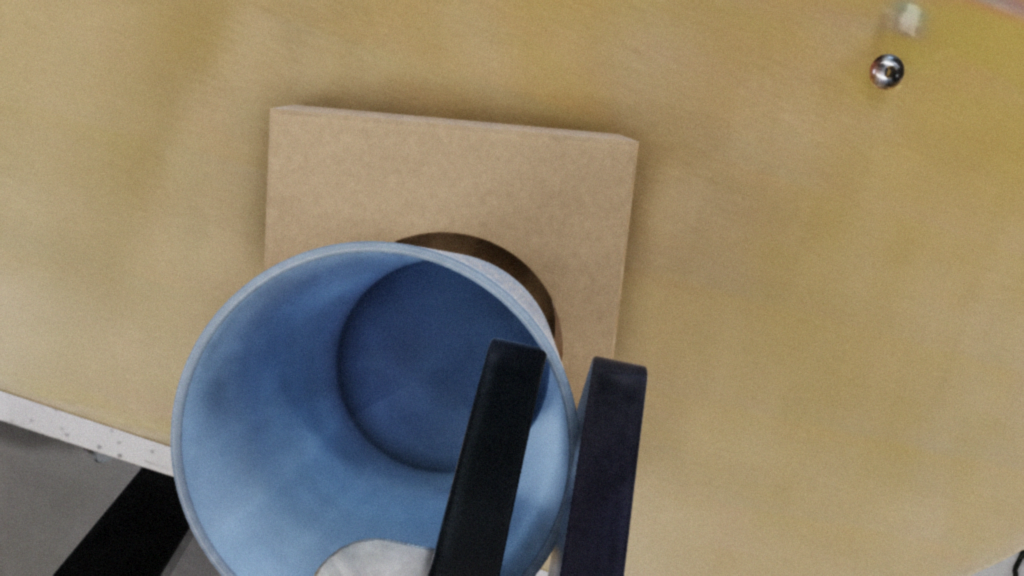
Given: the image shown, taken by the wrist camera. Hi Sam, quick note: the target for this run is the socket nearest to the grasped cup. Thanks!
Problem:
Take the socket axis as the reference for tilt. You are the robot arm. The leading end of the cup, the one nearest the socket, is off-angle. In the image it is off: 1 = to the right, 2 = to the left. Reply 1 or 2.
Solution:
1
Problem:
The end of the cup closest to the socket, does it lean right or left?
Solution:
It leans right.
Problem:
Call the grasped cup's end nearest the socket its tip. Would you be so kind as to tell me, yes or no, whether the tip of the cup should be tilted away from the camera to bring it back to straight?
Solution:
No
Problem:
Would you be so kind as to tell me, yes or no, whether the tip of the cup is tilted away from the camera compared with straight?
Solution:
Yes
